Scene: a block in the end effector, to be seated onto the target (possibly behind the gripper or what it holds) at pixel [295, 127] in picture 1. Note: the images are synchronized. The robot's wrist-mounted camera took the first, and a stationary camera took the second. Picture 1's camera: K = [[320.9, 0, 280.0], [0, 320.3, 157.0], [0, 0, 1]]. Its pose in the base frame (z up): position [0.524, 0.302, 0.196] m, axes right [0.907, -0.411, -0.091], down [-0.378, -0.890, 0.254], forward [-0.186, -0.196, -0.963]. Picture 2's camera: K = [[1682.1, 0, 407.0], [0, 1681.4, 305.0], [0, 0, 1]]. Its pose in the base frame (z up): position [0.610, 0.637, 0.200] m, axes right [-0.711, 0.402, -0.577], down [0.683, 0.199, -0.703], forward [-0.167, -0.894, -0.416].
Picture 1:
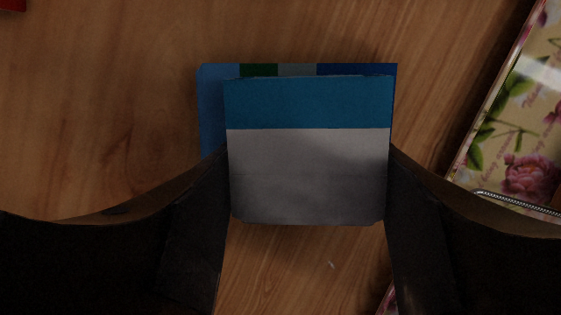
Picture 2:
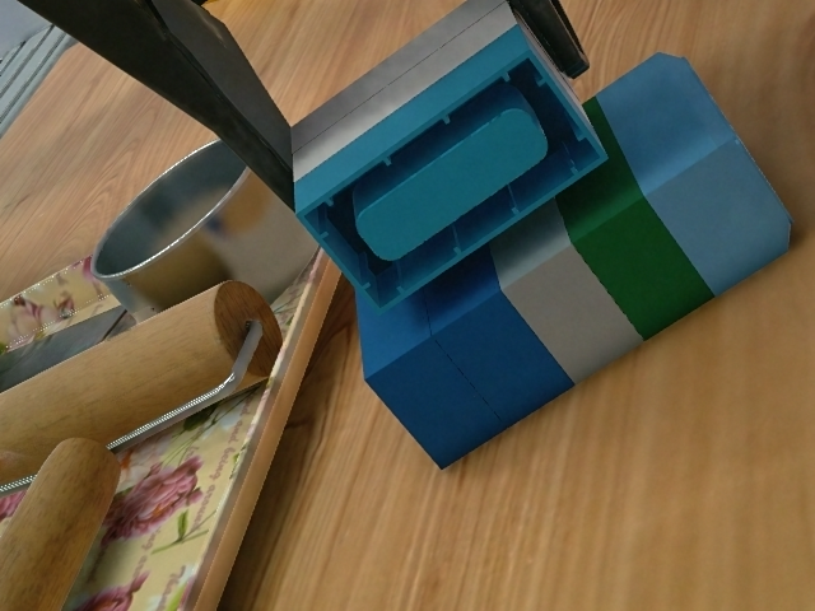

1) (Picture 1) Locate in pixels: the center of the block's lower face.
[306, 137]
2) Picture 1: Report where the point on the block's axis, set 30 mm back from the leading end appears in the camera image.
[306, 153]
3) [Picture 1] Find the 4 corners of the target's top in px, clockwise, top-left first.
[198, 62], [398, 62], [387, 189], [206, 183]
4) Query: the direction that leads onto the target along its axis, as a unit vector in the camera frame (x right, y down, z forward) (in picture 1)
[0.09, -0.25, 0.96]
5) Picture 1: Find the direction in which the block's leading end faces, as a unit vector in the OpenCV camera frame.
[0.09, -0.28, 0.96]
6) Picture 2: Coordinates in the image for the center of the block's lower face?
[477, 189]
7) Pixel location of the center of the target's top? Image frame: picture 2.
[519, 206]
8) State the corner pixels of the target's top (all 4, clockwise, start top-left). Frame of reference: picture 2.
[350, 258], [663, 46], [724, 143], [362, 381]
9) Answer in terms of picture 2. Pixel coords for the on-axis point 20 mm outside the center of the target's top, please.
[473, 145]
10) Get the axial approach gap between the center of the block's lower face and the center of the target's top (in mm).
8 mm
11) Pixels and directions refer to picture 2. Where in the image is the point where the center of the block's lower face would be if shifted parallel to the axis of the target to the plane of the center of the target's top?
[496, 214]
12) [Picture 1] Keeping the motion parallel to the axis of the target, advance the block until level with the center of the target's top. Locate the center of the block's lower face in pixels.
[307, 134]
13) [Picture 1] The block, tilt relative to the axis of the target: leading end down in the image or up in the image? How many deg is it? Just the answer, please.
up, 1°
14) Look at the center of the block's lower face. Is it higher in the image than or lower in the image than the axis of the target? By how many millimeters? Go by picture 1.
lower, 3 mm
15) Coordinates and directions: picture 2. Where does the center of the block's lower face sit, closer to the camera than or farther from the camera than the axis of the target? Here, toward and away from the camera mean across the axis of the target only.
farther
